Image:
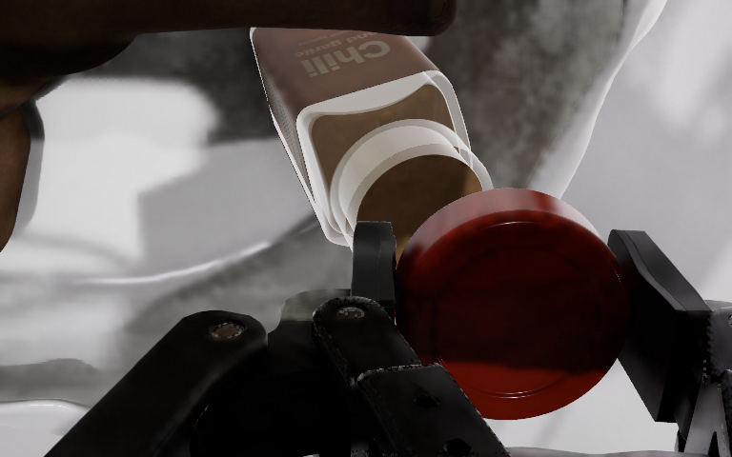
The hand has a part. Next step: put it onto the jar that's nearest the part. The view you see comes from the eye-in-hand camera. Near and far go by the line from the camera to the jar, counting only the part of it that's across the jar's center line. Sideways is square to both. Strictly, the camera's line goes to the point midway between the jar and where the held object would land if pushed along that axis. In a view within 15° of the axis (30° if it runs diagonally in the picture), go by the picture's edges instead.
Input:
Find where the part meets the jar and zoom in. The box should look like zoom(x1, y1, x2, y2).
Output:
zoom(220, 10, 640, 430)
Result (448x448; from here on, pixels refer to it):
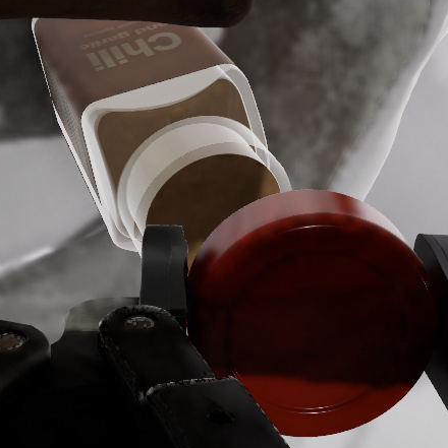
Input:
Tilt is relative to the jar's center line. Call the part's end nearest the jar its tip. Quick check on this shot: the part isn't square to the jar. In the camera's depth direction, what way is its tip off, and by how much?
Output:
Away from the camera, 19°
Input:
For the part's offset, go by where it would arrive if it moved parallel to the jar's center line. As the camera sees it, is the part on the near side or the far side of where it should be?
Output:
the near side
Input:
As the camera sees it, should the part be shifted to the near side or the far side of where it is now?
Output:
the far side
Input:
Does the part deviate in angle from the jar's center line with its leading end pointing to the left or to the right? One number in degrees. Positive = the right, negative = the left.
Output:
6
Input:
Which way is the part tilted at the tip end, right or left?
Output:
Right
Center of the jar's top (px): [215, 218]
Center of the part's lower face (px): [300, 298]
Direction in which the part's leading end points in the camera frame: [-0.01, -0.34, 0.94]
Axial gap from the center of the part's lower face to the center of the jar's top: 37.8 mm
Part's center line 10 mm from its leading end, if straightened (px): [323, 330]
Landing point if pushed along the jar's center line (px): [230, 202]
